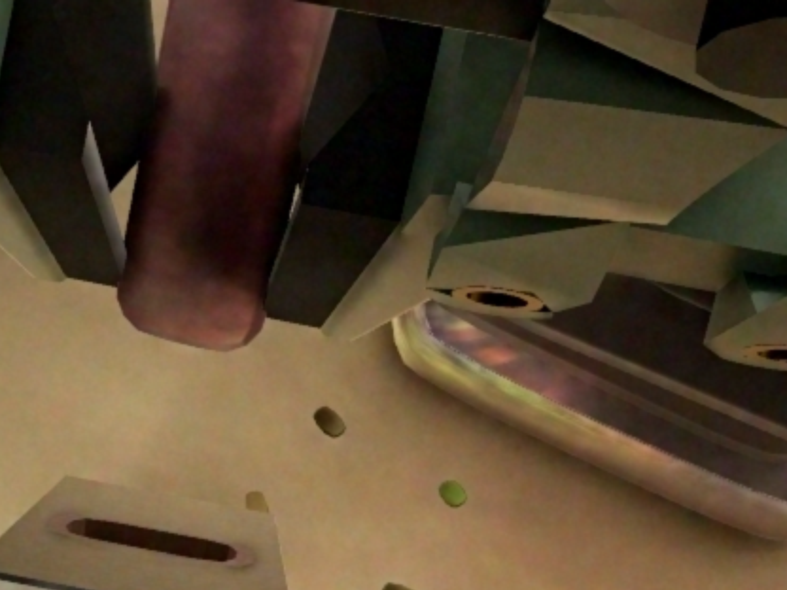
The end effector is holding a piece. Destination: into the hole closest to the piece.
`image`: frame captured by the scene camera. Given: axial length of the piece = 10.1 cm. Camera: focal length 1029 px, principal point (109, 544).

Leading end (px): (187, 345)
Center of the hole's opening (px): (152, 539)
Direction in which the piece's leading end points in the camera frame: [-0.18, 0.95, 0.24]
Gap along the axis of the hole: 24 mm
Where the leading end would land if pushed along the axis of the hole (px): (152, 534)
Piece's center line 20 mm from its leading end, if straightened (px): (218, 174)

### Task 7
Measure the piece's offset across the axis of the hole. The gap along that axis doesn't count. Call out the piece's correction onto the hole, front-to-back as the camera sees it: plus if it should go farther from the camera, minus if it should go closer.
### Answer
-3 mm

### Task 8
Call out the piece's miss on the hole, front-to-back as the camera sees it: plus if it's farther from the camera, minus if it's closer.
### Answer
+3 mm

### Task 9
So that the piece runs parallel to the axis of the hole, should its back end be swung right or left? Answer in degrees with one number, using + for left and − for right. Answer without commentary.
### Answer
1
